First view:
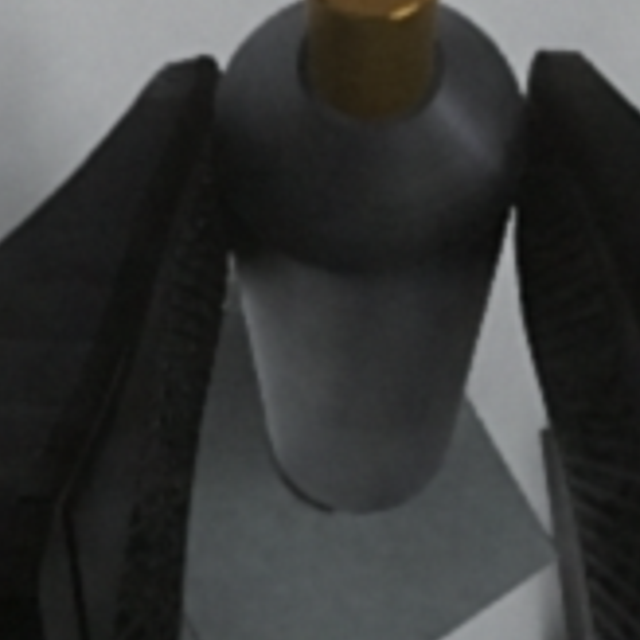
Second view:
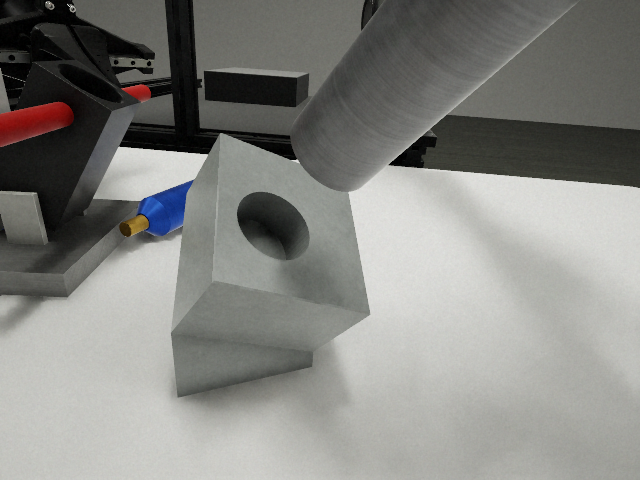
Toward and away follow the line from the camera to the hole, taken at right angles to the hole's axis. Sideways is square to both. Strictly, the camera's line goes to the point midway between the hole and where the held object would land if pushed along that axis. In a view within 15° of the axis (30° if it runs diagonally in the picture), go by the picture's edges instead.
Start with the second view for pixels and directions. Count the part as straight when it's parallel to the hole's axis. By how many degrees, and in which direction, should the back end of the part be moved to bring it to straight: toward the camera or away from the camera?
9°, away from the camera
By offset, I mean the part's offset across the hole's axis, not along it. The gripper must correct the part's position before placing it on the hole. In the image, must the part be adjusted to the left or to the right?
To the right
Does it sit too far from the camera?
Yes.
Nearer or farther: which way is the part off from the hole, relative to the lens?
Farther
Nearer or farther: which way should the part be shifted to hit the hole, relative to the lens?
Nearer
